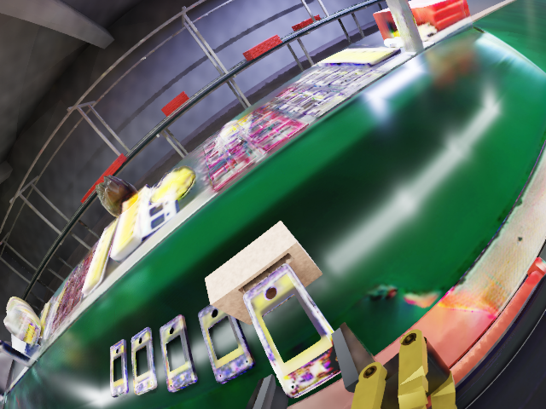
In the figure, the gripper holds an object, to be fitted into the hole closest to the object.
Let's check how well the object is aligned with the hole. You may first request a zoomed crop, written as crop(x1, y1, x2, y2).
crop(170, 200, 350, 380)
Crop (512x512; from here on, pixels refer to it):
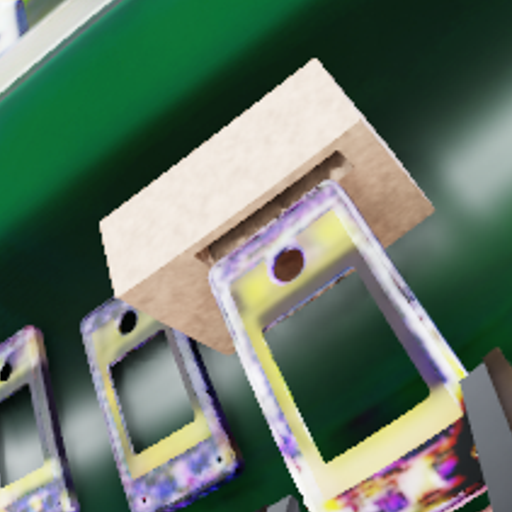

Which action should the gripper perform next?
Shift the object 2.8 mm to the right and 2.8 mm nearer to the camera. Then slide it straight in.
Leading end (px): (271, 227)
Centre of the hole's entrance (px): (273, 212)
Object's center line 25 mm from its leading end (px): (301, 286)
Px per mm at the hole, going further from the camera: 2.0
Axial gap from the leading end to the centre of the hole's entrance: 2.9 mm
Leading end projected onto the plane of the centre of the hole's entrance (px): (268, 221)
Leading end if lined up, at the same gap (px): (276, 219)
